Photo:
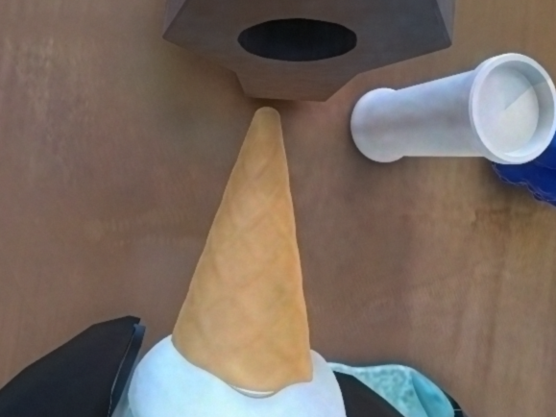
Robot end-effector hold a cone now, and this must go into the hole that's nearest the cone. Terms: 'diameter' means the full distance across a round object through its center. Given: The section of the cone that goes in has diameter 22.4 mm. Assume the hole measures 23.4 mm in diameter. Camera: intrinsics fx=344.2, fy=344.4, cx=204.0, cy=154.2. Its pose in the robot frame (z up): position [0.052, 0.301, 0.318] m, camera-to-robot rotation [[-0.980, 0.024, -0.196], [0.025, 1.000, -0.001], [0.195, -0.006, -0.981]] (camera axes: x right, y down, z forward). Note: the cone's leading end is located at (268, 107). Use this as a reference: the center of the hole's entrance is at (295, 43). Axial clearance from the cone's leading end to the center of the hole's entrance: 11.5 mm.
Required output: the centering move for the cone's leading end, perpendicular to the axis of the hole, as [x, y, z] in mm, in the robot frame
[-0.1, 0.0, 11.4]
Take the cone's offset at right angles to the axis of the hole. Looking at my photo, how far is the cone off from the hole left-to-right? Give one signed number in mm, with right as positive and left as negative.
-4 mm
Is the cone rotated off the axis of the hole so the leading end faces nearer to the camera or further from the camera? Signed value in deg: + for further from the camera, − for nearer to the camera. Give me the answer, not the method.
8
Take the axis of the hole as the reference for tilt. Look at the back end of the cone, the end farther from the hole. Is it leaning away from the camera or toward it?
Toward it
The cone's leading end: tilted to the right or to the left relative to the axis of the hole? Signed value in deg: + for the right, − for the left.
1
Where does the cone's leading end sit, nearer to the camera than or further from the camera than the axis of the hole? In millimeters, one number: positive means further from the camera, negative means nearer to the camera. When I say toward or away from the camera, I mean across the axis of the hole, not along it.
11
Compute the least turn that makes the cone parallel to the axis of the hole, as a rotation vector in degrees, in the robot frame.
[-7, 1, 4]
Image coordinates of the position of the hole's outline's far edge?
(291, 61)
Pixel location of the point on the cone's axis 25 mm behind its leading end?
(255, 215)
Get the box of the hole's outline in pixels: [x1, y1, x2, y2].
[238, 18, 357, 61]
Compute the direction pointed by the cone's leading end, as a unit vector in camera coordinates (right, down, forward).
[0.14, -0.98, 0.16]
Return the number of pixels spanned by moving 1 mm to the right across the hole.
5.1
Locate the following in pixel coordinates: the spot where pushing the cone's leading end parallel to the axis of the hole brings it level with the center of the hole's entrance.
(272, 59)
